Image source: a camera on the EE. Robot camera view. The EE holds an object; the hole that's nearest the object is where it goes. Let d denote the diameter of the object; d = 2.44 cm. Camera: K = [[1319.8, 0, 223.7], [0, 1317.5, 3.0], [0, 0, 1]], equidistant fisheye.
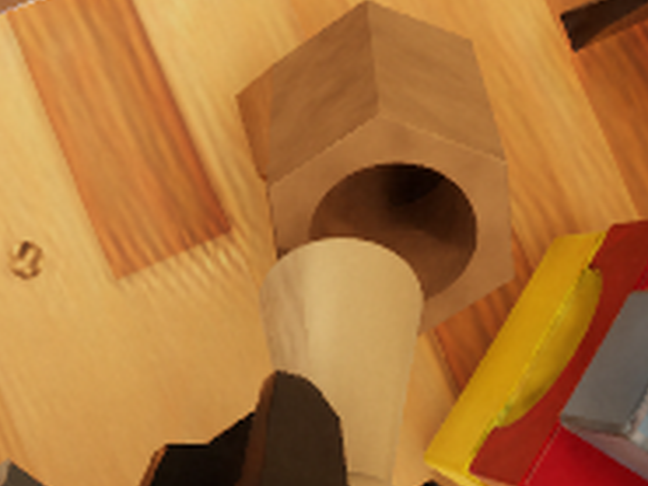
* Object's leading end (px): (340, 302)
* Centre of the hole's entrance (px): (393, 237)
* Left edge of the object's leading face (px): (258, 307)
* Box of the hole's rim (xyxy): [309, 162, 477, 306]
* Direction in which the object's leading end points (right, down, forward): [0.06, -0.43, 0.90]
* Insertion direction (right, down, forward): [0.06, -0.36, 0.93]
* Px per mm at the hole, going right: 6.3
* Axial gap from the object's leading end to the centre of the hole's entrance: 16 mm
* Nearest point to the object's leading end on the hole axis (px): (399, 291)
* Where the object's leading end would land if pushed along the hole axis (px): (338, 247)

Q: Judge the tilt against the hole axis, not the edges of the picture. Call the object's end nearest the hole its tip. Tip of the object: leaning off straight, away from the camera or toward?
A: Toward

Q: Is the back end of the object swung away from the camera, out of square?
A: Yes

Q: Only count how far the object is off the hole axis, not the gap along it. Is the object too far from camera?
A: Yes
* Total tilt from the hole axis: 5°
